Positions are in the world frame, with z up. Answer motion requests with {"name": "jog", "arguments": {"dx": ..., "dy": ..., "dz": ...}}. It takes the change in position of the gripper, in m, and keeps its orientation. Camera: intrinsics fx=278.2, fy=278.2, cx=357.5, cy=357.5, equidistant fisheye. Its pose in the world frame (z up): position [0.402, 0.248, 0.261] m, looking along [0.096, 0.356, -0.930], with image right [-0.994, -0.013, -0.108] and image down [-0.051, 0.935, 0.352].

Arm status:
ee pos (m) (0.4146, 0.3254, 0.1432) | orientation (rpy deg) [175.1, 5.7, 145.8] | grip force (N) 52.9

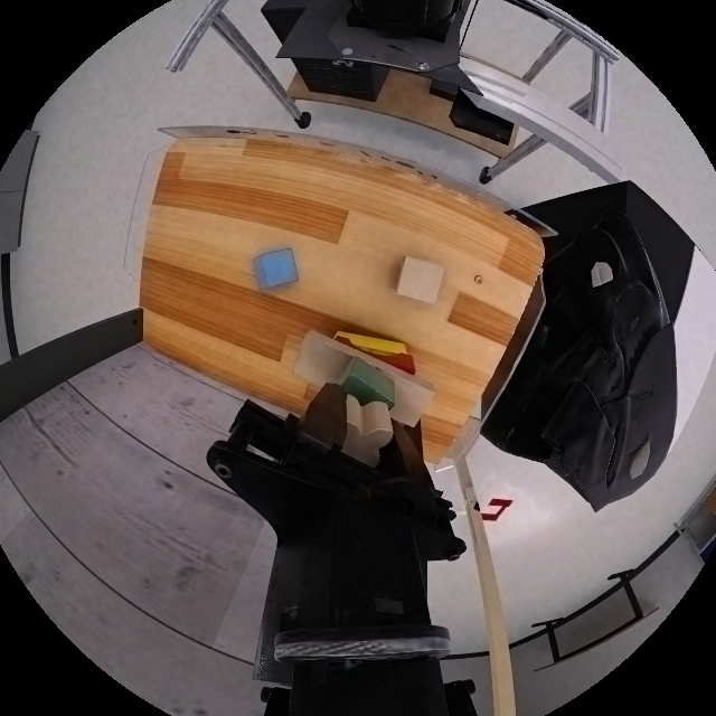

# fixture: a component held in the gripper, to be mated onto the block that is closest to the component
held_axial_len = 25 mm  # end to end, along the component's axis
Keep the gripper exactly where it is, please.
{"name": "jog", "arguments": {"dx": 0.0000, "dy": 0.0000, "dz": 0.0000}}
